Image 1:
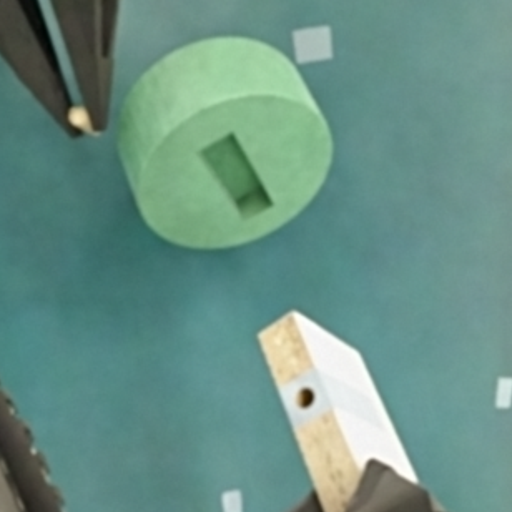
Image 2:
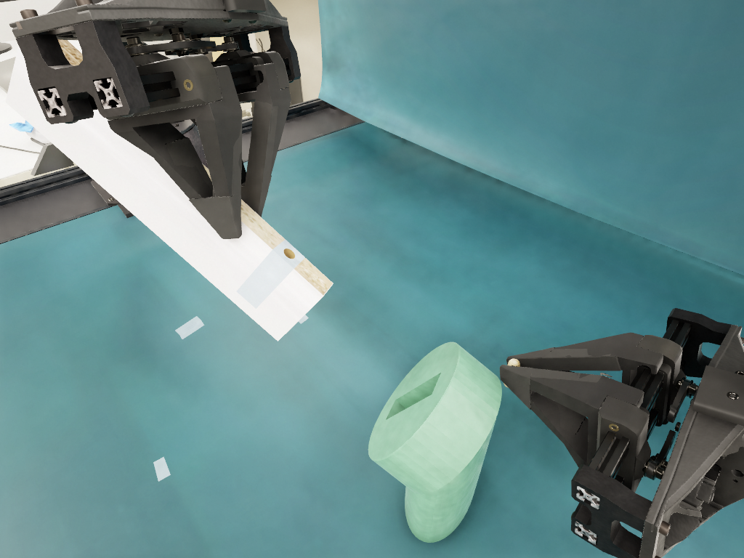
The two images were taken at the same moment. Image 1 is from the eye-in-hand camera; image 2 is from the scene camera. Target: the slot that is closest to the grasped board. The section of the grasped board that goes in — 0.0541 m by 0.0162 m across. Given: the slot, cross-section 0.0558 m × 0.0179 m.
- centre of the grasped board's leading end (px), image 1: (312, 344)
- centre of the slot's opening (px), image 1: (238, 181)
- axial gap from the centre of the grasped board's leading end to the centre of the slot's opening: 89.6 mm
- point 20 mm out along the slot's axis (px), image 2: (388, 378)
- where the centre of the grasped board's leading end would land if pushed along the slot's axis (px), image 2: (410, 397)
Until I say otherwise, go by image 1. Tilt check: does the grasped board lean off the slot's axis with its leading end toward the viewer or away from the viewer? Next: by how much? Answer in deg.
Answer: 4° away
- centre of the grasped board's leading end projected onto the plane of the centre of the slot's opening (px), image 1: (238, 183)
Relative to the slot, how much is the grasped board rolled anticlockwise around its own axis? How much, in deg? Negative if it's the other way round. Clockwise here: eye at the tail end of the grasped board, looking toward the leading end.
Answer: 14
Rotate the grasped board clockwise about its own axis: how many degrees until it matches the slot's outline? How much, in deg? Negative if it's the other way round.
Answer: 14
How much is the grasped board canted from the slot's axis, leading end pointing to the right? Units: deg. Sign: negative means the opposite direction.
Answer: 1
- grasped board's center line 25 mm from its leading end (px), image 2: (276, 287)
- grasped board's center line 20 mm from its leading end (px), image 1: (329, 386)
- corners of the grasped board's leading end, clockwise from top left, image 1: (258, 335), (293, 311), (357, 353), (327, 372)
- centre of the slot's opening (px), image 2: (412, 397)
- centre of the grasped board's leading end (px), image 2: (305, 313)
